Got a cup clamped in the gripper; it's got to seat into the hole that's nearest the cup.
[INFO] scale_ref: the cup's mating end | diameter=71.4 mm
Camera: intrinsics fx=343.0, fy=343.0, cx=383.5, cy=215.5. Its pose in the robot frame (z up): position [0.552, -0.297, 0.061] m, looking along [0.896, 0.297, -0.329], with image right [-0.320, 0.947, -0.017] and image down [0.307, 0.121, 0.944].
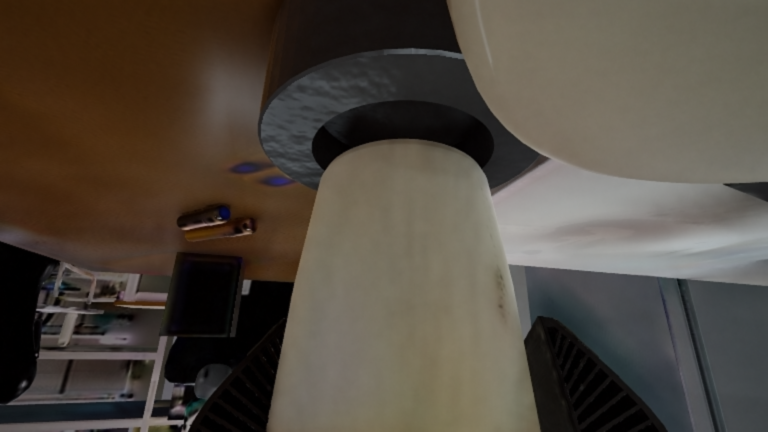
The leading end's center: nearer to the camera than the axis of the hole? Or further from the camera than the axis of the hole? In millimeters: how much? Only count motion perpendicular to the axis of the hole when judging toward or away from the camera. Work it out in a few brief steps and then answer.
Leading end at x=402, y=183, hole at x=401, y=157
Gap along the axis ≈ 9.8 mm
Pushed straight in, it lands at x=402, y=162
Its miss has a component of 5.2 px further from the camera
Scale that way ≈ 1.14 px/mm
Offset = 5.2 / 1.14 = 4.6 mm
So: further, 4.6 mm
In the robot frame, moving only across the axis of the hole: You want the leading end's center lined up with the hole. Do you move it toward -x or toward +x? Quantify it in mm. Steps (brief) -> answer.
Move to the right ≈ -0.5 mm, along [-0.37, 0.93, 0.00]
Move further from the camera ≈ -4.6 mm, along [0.93, 0.37, 0.00]
x: -0.5 × -0.37 + -4.6 × 0.93 = -4.1 mm
So: -x, 4.1 mm
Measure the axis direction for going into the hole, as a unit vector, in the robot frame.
[0.00, 0.00, -1.00]
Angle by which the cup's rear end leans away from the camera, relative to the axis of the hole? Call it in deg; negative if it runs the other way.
-5
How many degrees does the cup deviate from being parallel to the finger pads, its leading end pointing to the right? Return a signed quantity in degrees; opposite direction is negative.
1
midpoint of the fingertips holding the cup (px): x=400, y=302
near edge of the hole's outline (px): x=401, y=100
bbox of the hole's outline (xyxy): [311, 100, 493, 192]
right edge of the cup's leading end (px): x=481, y=183
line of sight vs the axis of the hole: 61 degrees
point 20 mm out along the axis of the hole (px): x=401, y=202
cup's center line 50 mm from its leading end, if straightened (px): x=402, y=306
